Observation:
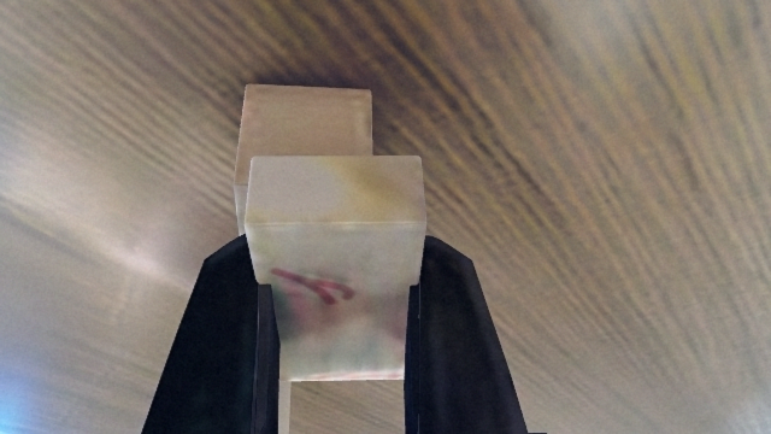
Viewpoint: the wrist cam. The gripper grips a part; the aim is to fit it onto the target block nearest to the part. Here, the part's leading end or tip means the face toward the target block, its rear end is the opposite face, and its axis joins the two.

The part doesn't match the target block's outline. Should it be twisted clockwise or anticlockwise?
clockwise

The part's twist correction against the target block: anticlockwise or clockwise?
The twist correction is clockwise.

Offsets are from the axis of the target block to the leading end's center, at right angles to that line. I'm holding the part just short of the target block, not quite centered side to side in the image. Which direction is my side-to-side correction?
Leftward.

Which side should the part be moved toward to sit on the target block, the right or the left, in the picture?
left

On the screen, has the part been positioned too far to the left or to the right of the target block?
It has been positioned too far to the right.

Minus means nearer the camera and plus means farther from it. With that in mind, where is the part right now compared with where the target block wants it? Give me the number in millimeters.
-5.8 mm
